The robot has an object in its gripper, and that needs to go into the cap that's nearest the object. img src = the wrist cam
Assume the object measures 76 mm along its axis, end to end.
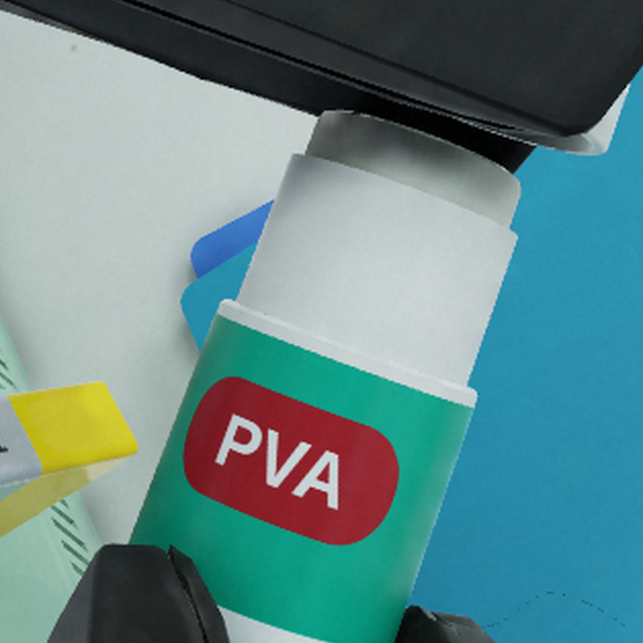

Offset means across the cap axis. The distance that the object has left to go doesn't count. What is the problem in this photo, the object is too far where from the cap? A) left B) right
A
